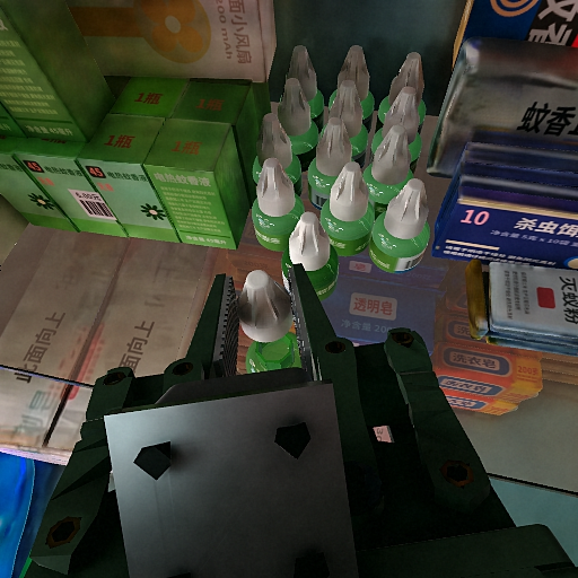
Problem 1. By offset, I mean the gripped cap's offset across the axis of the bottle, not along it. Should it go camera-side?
Yes.
